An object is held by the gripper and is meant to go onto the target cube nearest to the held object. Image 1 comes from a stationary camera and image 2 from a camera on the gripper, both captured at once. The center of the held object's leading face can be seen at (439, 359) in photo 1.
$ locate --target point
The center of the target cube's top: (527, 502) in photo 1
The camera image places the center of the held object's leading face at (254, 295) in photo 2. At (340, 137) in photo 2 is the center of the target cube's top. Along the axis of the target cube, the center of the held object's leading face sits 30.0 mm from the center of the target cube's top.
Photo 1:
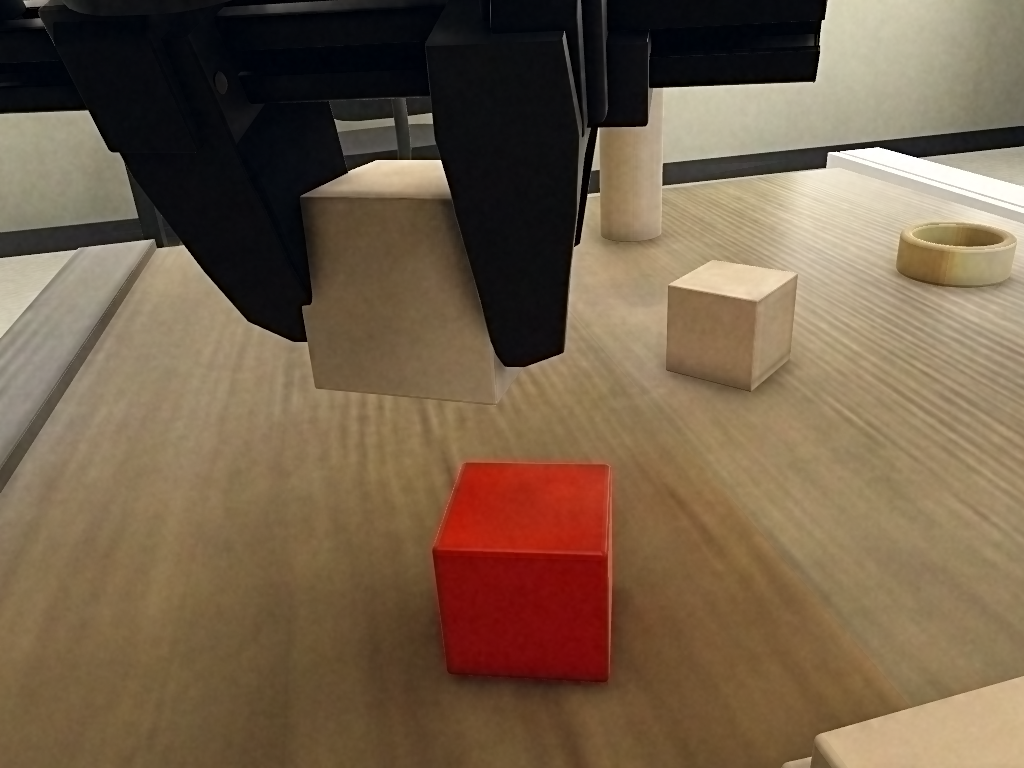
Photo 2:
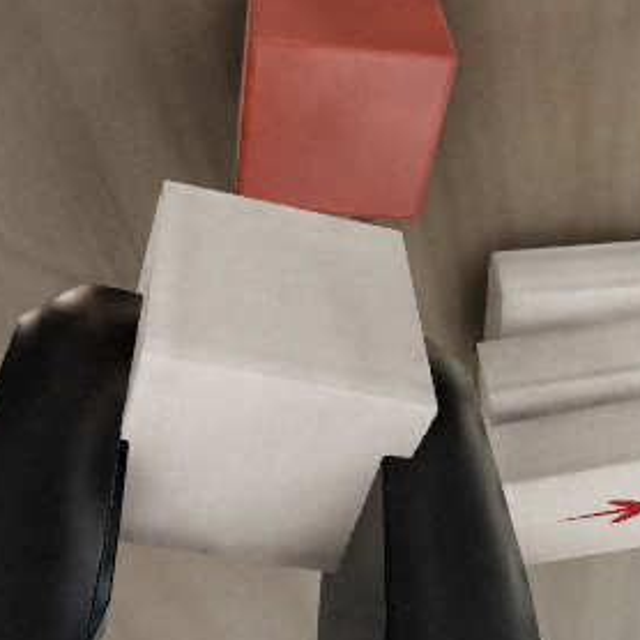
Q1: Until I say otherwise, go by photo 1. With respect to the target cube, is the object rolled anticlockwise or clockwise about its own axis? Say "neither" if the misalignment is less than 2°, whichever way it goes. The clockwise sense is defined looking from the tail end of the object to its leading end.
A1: Clockwise
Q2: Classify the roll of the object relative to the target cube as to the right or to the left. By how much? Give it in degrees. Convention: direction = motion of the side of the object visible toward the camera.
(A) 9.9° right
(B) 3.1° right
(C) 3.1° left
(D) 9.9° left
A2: D
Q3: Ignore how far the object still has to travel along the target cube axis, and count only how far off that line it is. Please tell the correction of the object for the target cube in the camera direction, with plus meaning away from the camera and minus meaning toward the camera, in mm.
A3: +3 mm
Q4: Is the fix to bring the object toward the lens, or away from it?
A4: Away from the lens, 3 mm.
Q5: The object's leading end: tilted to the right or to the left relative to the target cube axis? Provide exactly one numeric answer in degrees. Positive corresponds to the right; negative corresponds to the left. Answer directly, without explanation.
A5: -0.7
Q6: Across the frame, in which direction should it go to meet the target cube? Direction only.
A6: right
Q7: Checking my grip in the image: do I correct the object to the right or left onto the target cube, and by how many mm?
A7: Right, 13 mm
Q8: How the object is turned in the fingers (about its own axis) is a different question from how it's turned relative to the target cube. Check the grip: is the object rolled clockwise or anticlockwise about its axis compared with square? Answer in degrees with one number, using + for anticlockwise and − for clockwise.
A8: -5.6
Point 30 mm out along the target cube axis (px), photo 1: (517, 346)
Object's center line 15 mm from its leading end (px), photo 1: (430, 267)
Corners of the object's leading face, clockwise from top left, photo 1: (313, 389), (395, 323), (550, 333), (496, 407)
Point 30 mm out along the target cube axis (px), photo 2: (355, 269)
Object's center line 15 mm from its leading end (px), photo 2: (254, 382)
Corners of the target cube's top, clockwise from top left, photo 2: (248, 38), (461, 56), (419, 223), (233, 209)
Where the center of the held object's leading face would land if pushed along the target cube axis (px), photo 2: (256, 162)
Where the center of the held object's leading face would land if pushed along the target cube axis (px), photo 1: (456, 518)
